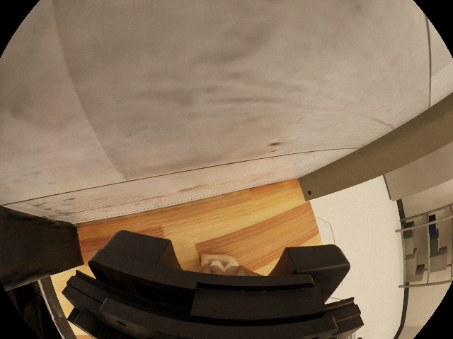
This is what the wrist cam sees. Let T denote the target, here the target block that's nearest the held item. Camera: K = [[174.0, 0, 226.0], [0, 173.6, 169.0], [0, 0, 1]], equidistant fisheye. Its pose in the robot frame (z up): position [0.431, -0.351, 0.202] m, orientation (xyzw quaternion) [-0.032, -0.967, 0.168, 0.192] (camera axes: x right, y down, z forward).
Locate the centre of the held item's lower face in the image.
[224, 273]
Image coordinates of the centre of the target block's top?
[222, 271]
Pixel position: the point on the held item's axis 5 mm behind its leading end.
[224, 274]
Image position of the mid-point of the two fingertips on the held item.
[223, 267]
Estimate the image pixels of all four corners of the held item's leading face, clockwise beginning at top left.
[211, 260], [238, 261], [237, 285], [211, 284]
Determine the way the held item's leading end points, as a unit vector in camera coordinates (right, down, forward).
[0.01, 0.37, 0.93]
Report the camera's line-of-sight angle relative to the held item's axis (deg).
13
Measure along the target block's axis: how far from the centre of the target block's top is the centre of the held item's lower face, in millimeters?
Can't tell exactly at this size: about 0 to 10 mm. A closer look would help.
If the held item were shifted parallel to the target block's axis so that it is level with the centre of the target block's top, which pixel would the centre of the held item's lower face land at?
[221, 271]
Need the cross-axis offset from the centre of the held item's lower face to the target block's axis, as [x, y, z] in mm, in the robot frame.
[-0.1, 0.3, 0.0]
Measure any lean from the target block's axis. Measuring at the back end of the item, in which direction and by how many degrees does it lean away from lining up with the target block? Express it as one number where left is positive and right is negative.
+22°
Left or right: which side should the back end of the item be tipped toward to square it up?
Right
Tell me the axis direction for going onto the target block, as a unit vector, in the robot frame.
[0.00, 0.00, -1.00]
